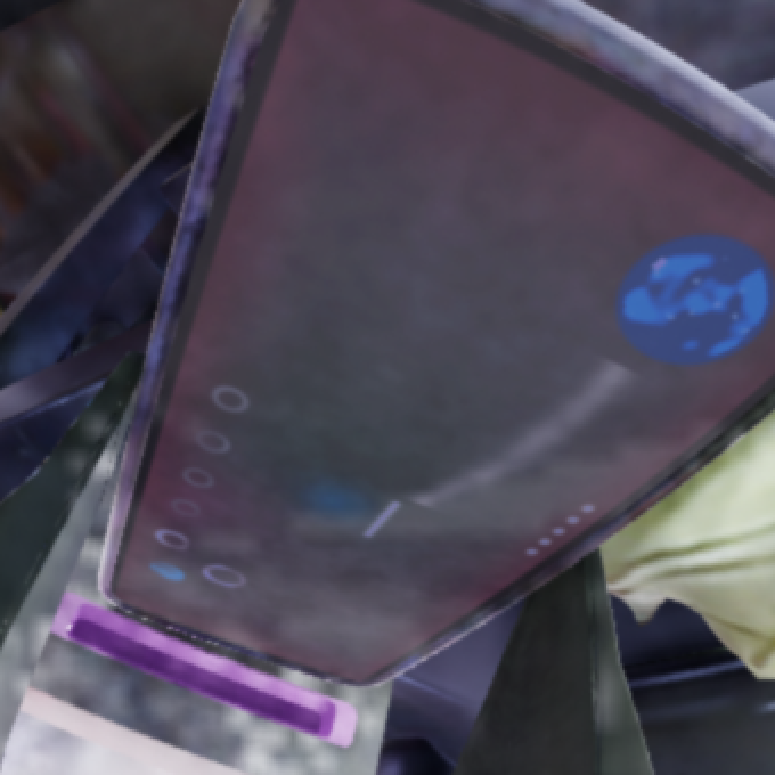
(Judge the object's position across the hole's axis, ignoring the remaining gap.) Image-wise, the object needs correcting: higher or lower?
Lower
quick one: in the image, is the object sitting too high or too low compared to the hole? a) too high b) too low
a
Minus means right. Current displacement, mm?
-5 mm
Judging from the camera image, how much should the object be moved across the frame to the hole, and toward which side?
5 mm toward the left
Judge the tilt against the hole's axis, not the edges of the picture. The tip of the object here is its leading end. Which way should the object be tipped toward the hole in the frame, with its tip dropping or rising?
dropping
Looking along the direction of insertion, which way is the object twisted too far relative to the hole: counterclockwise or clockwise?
counterclockwise
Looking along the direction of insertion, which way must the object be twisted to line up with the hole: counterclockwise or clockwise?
clockwise
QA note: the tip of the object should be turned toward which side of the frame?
Left
